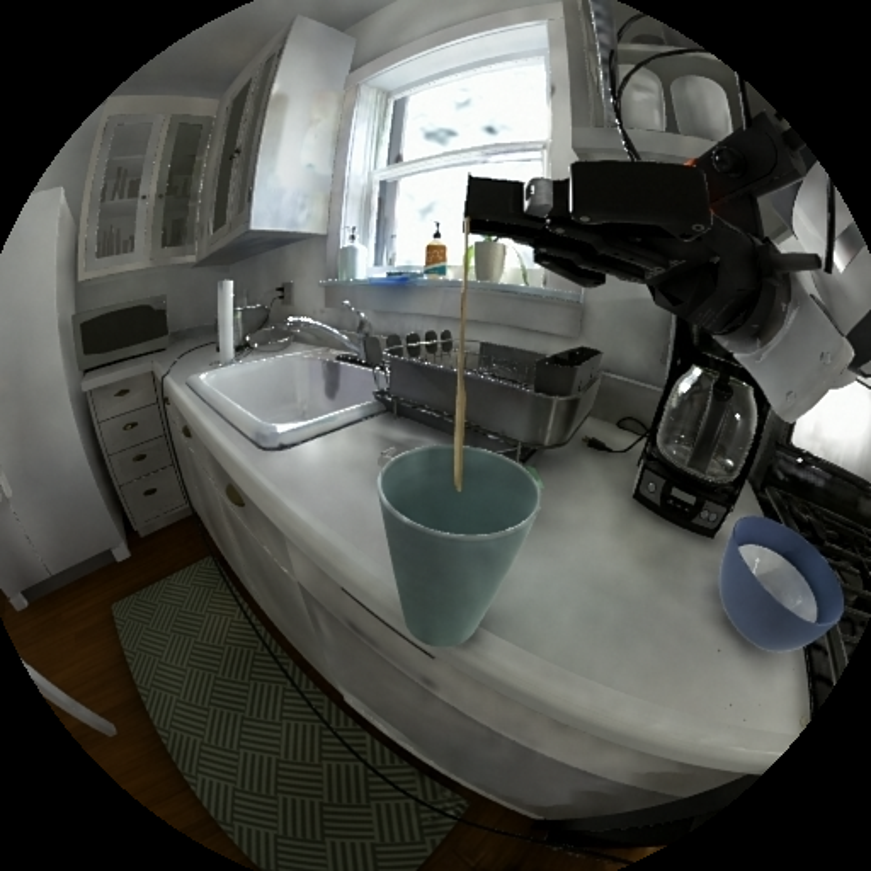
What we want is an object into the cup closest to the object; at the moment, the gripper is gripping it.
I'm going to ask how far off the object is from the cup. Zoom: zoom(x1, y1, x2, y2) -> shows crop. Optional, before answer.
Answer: zoom(240, 270, 650, 680)
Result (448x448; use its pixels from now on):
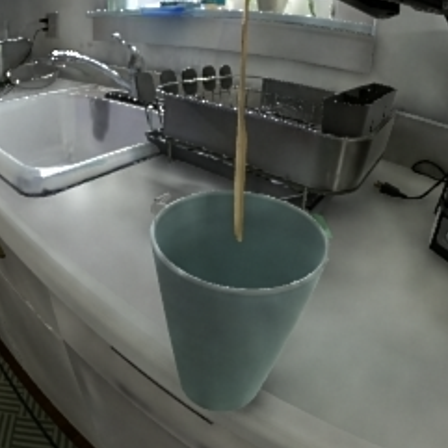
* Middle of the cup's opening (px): (241, 230)
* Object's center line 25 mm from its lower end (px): (240, 178)
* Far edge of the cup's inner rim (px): (245, 192)
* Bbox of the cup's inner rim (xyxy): [154, 191, 325, 288]
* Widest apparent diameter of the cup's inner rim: 172 px
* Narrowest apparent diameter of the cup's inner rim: 95 px
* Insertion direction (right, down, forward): [-0.07, 0.91, 0.42]
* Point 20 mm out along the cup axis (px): (246, 193)
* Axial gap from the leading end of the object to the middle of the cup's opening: 4.6 mm
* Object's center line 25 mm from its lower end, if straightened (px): (243, 182)
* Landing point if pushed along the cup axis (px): (236, 240)
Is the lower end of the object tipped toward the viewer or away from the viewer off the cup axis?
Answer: Toward
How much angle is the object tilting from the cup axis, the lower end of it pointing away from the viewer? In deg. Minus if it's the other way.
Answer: -13
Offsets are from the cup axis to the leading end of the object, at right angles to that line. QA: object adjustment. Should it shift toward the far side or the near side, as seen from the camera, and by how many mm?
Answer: Far side, 9.0 mm
